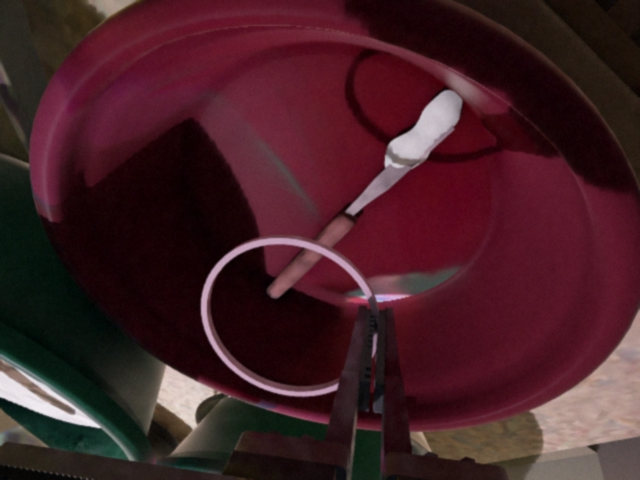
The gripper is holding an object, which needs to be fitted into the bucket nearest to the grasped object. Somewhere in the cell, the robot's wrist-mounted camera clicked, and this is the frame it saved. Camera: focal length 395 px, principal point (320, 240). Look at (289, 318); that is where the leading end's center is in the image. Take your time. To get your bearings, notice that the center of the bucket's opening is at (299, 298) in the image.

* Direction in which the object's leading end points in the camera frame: [0.16, -0.36, 0.92]
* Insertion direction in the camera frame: [0.23, -0.67, 0.71]
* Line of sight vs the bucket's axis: 54 degrees
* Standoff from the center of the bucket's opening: 29 mm
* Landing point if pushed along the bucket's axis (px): (304, 275)

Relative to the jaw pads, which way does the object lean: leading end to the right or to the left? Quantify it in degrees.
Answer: Hard to tell from this view: probably between 7 degrees left and 22 degrees right. I'd look again from closer, or from another side.

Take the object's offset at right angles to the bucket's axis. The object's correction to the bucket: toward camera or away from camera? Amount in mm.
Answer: Away from camera, 21 mm.

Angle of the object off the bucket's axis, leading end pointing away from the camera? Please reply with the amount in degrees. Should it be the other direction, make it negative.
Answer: 22

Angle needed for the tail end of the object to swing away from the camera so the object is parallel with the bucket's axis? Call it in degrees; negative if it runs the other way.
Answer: 22
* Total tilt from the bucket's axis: 22 degrees
